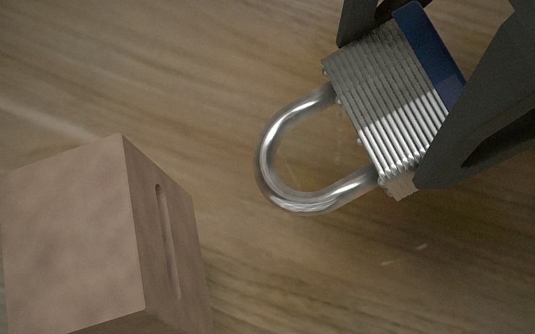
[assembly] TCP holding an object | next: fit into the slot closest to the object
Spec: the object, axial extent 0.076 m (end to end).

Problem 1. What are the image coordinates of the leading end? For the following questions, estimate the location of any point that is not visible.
[257, 185]
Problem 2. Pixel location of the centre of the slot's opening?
[167, 241]
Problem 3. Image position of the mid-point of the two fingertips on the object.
[387, 114]
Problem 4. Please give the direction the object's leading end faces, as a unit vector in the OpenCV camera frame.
[-0.86, 0.48, 0.15]
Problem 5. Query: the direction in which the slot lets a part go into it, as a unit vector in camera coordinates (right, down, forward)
[-0.92, 0.31, 0.23]
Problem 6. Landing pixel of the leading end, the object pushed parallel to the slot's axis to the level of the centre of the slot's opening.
[163, 216]
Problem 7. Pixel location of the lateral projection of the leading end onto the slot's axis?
[262, 210]
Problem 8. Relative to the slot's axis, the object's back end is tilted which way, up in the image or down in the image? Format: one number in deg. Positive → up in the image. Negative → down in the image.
11
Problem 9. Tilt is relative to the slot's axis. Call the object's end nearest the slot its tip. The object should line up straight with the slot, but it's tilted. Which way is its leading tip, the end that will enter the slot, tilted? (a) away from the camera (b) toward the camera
b
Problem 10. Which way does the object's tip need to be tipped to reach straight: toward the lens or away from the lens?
Away from the lens, by 4°.
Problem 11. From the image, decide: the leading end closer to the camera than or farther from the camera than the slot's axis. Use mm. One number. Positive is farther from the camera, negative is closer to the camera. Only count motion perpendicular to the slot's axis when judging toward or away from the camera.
4
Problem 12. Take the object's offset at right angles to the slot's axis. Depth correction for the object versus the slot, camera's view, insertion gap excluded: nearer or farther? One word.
nearer
